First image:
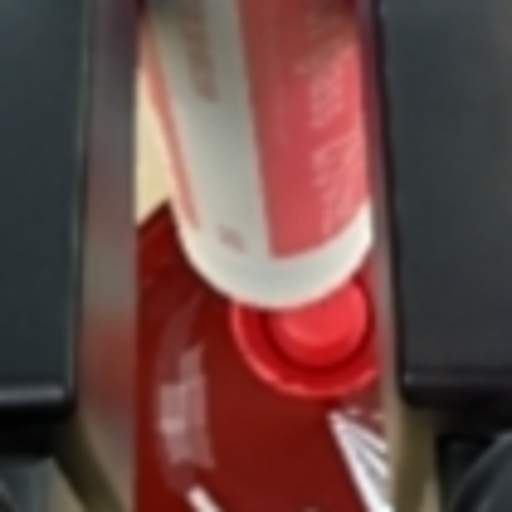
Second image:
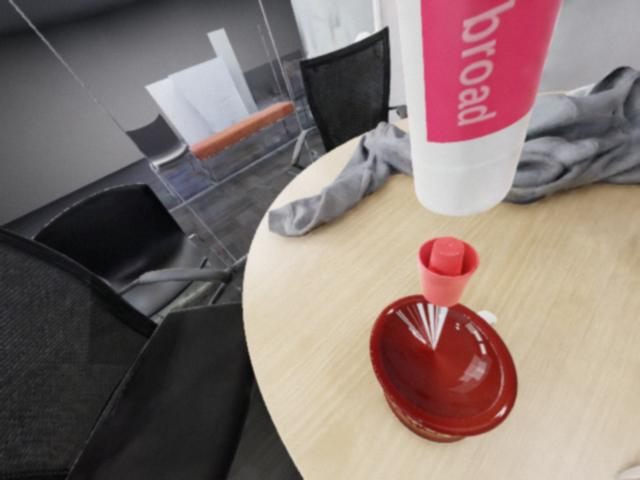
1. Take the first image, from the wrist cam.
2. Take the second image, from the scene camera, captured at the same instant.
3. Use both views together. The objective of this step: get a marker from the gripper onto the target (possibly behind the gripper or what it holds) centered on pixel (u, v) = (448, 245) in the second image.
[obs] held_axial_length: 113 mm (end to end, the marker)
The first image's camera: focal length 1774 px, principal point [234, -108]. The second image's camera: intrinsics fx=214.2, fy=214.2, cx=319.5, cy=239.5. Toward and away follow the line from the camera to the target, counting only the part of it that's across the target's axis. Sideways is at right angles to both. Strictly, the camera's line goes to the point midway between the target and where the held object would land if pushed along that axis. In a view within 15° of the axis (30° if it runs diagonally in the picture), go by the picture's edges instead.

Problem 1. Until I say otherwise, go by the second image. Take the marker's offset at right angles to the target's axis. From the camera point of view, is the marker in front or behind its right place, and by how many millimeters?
In front, 7.0 mm
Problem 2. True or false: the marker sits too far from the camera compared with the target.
False
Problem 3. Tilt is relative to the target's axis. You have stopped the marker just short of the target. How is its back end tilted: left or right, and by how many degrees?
Left, 4°
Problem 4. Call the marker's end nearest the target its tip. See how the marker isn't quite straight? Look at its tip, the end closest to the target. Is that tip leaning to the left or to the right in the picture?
Right
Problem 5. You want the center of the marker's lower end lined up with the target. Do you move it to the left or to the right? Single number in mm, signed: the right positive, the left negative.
0.1
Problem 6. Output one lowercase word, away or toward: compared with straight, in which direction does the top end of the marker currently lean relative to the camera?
toward
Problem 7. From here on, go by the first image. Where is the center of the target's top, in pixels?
[316, 303]
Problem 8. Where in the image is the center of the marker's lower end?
[277, 213]
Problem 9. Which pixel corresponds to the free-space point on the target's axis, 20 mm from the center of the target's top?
[315, 286]
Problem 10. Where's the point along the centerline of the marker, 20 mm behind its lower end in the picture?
[269, 145]
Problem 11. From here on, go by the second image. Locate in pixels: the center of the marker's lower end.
[458, 188]
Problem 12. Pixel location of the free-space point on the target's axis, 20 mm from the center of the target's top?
[457, 195]
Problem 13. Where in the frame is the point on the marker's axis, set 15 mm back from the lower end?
[463, 125]
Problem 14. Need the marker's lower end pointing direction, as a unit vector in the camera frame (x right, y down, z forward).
[0.40, 0.60, 0.70]
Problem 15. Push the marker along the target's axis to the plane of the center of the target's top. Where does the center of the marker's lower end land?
[445, 261]
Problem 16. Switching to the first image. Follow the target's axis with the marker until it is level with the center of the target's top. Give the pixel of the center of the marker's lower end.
[283, 247]
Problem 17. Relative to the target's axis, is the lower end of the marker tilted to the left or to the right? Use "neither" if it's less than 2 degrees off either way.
neither
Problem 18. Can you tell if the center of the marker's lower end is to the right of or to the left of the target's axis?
Left
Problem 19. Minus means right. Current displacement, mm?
3.5 mm
